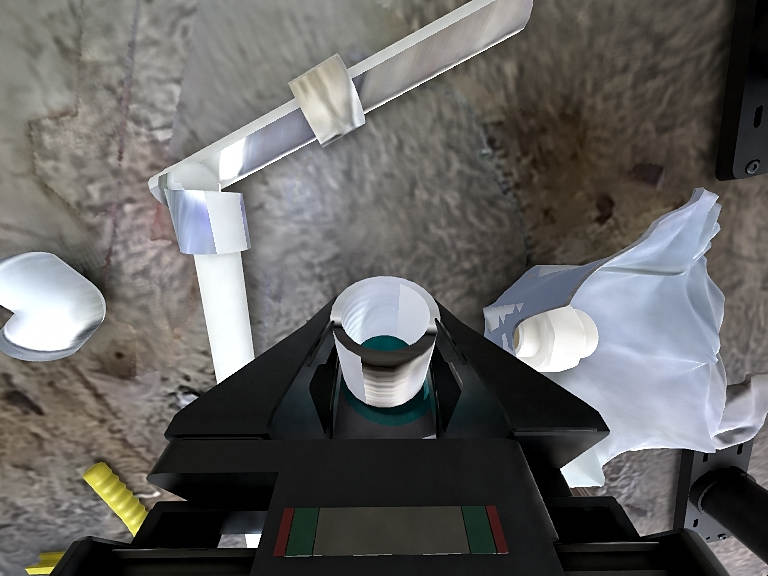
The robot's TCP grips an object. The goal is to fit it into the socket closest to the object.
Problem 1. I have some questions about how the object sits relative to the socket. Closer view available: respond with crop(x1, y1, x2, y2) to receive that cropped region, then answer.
crop(300, 300, 470, 470)
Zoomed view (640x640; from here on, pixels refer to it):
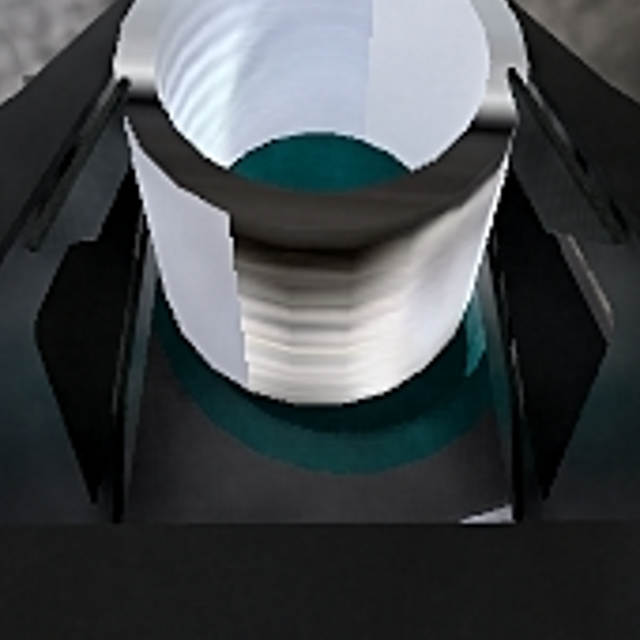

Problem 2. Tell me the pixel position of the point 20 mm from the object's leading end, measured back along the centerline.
(319, 159)

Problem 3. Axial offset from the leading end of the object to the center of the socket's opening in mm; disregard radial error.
6.6 mm

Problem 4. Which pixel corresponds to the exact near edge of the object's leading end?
(292, 403)

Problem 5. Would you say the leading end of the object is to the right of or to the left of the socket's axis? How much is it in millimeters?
3.6 mm left

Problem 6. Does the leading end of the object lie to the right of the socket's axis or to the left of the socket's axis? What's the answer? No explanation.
left

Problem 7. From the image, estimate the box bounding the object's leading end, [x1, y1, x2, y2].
[160, 111, 476, 404]

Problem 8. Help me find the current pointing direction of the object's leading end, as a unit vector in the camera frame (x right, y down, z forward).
[-0.01, 0.72, 0.69]

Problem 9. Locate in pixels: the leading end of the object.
(318, 239)

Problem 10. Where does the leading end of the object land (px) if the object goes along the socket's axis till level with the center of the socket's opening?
(315, 261)

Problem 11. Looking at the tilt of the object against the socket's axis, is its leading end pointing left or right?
right

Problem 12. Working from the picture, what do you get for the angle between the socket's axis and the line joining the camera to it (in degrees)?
26.8

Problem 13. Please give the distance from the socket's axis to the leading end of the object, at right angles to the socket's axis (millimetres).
3.6
